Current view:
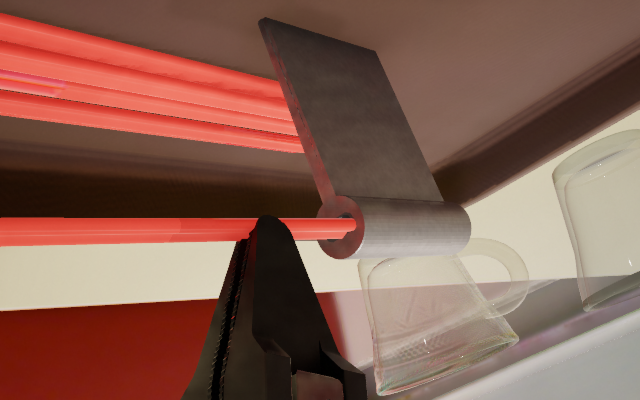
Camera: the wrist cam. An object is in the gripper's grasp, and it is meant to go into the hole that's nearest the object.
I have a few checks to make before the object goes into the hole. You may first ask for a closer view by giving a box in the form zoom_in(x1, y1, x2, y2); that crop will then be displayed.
zoom_in(290, 160, 410, 280)
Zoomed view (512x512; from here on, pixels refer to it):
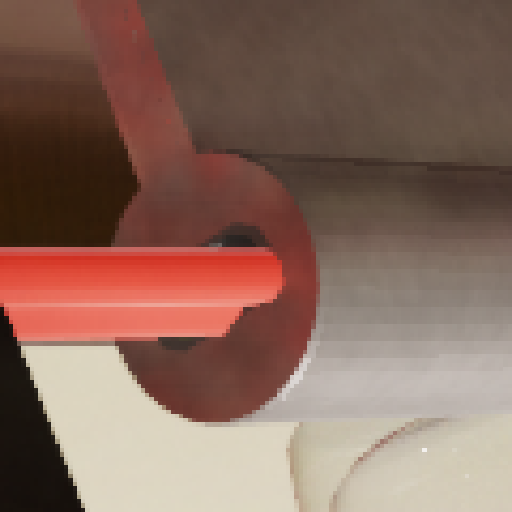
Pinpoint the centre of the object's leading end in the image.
[239, 292]
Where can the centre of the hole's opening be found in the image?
[209, 287]
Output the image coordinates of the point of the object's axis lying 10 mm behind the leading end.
[90, 294]
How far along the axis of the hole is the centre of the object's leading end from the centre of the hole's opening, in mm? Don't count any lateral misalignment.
3.0 mm
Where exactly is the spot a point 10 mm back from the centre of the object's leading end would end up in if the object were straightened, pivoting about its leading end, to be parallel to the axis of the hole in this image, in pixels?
[110, 291]
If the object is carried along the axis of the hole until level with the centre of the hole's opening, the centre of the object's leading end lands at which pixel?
[275, 293]
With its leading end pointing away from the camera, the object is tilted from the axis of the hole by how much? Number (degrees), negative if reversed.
-7.7
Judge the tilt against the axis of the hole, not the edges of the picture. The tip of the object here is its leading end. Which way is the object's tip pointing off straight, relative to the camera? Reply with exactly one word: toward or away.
toward
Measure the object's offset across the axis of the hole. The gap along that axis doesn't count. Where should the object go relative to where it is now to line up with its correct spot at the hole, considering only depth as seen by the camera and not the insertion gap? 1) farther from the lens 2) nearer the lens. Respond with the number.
1
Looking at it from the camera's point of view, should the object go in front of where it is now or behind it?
behind
